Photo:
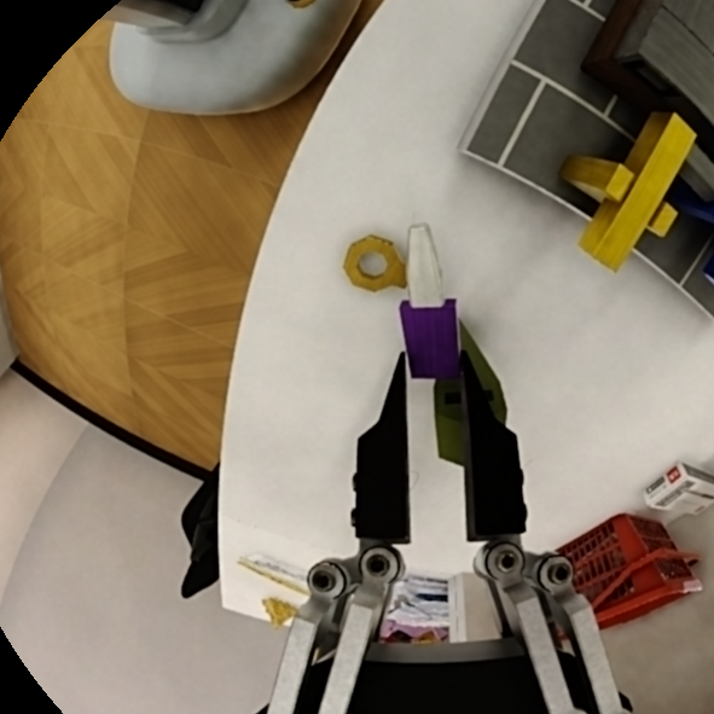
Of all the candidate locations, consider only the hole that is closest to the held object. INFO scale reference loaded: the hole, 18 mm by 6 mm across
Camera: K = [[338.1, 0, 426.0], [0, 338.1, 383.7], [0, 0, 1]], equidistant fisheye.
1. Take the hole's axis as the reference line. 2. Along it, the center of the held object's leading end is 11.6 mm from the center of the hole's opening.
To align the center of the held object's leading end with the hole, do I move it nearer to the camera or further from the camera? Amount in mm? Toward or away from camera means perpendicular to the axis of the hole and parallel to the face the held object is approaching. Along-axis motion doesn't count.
0.7 mm further

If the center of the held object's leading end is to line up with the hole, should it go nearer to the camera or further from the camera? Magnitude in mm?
0.7 mm further

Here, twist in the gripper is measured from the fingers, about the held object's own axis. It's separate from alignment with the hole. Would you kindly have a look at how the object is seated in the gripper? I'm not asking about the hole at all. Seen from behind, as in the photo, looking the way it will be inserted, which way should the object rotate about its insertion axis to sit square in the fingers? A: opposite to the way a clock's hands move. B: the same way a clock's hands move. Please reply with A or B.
A

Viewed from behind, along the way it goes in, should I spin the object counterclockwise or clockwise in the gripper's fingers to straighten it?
counterclockwise

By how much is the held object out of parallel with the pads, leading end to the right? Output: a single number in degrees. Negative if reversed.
+5.8

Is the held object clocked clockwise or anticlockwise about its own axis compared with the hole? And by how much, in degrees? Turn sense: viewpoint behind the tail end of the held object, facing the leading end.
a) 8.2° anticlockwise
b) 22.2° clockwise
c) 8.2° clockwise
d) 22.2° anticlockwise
c

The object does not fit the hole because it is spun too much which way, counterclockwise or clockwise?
clockwise

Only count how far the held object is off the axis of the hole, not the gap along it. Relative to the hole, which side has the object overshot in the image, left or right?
Left

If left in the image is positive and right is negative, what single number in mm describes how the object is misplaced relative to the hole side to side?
+11.3 mm

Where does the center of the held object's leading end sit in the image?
x=436, y=374

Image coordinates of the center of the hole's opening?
x=469, y=396

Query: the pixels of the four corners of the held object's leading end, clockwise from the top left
x=413, y=370, x=461, y=370, x=460, y=379, x=410, y=379

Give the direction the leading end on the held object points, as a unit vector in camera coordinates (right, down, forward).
[0.11, 0.75, 0.66]

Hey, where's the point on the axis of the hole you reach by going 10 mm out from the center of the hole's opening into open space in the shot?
x=469, y=375

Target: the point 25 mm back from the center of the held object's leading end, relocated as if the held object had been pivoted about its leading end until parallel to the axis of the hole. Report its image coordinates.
x=430, y=310

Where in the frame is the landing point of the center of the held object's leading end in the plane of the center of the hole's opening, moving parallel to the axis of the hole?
x=438, y=399
